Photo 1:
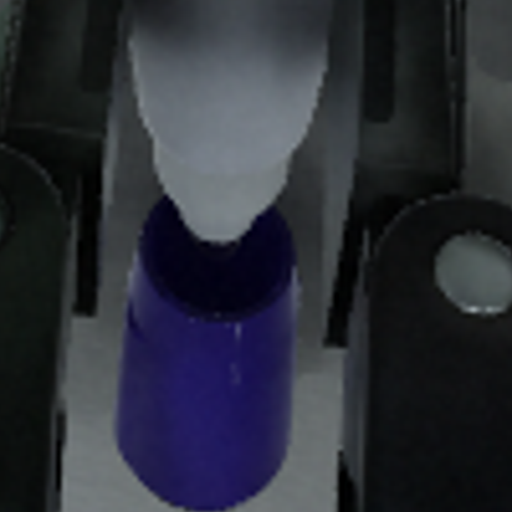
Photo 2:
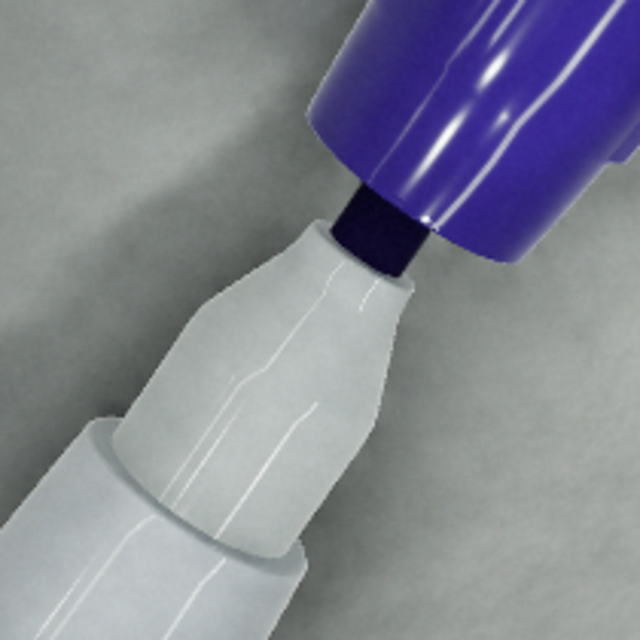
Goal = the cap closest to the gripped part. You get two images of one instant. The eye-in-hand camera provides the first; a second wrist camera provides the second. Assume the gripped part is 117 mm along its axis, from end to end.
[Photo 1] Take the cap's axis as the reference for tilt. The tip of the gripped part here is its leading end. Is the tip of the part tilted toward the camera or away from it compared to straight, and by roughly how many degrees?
Away from the camera, 2°
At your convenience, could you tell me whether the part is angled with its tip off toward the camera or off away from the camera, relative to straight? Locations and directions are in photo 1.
Away
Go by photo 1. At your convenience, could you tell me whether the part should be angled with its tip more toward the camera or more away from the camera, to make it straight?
Toward
